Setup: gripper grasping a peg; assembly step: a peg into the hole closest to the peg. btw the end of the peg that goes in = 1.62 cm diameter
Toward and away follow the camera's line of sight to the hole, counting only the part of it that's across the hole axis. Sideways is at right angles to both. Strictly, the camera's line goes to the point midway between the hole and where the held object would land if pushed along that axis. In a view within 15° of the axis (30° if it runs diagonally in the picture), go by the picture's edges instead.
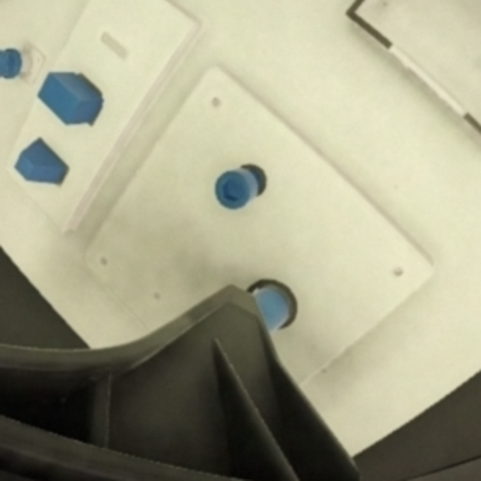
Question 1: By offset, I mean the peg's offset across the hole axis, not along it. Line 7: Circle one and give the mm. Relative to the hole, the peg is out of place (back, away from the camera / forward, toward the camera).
Forward, toward the camera, 2 mm
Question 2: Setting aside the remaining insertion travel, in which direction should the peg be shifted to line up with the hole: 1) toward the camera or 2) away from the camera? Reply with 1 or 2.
2
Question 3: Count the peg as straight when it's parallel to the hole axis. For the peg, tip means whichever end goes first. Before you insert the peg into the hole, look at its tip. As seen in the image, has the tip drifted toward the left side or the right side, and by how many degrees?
The right side, 9 degrees
